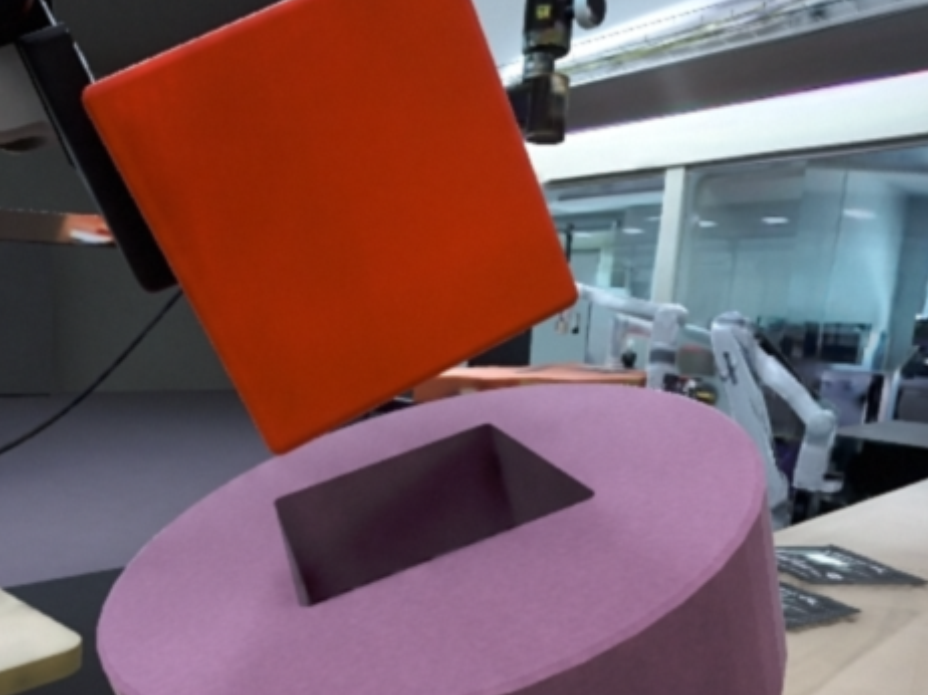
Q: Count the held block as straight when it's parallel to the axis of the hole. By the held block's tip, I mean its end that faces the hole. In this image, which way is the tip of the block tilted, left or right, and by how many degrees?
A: Right, 9 degrees
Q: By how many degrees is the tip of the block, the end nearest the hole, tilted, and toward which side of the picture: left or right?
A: 9° to the right
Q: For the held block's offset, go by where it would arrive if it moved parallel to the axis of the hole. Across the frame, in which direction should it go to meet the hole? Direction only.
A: left
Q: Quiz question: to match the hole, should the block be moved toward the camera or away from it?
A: Away from it
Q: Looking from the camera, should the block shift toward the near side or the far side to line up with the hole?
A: Far side
